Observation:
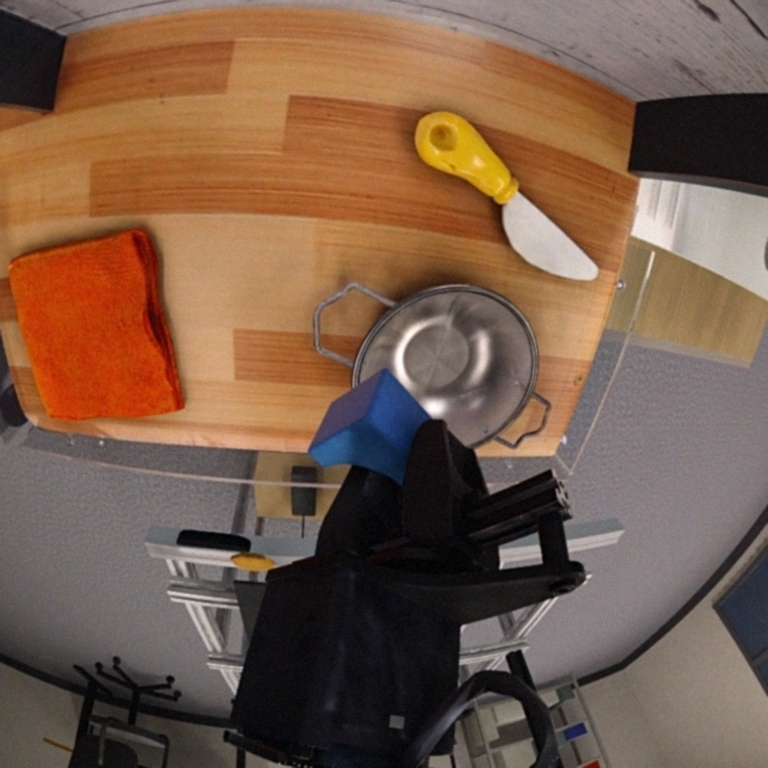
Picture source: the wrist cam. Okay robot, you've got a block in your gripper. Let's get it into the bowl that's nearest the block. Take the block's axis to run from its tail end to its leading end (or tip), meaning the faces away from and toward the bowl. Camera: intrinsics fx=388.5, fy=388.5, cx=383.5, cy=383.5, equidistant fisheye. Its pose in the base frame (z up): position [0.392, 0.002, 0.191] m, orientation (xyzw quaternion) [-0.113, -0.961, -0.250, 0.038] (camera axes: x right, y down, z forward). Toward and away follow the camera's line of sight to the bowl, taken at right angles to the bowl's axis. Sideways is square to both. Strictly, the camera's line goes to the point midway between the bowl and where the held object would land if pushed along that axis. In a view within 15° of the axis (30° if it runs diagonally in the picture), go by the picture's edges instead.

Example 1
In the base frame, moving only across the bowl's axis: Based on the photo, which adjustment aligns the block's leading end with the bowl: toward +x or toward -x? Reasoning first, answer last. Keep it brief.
Move to the right ≈ 28.5 mm, along [-0.98, -0.21, 0.00]
Move further from the camera ≈ 8.7 mm, along [-0.21, 0.98, 0.00]
x: 28.5 × -0.98 + 8.7 × -0.21 = -29.8 mm
Answer: -x
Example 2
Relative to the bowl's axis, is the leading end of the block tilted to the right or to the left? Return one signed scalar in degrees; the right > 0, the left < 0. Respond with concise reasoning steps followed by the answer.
Leading end at (405, 436)
30 mm back along its center line: (392, 491)
If it were straight, that would be at (420, 486)
The difference has a component of 27.1 px to the left
At about 2.88 px/mm, that's 27.1 / 2.88 = 9.4 mm
Its tail end leans asin(9.4 / 30) = 18° that way, so its leading end points to the right
Answer: 18
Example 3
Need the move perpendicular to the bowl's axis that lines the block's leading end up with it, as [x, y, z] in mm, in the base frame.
[-29.7, 2.6, 0.0]
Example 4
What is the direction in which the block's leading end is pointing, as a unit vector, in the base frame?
[-0.32, -0.02, -0.95]
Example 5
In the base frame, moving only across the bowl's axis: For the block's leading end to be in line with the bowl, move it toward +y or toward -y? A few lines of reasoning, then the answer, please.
Move to the right ≈ 28.5 mm, along [-0.98, -0.21, 0.00]
Move further from the camera ≈ 8.7 mm, along [-0.21, 0.98, 0.00]
y: 28.5 × -0.21 + 8.7 × 0.98 = 2.5 mm
Answer: +y
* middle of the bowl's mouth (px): (451, 381)
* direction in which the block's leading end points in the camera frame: [0.18, -0.54, 0.82]
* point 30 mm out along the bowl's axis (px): (470, 414)
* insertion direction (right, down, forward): [-0.13, -0.47, 0.87]
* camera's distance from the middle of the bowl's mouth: 19.2 cm
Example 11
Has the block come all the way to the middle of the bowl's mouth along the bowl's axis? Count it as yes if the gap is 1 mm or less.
no
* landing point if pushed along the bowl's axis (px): (391, 391)
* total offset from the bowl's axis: 29.8 mm
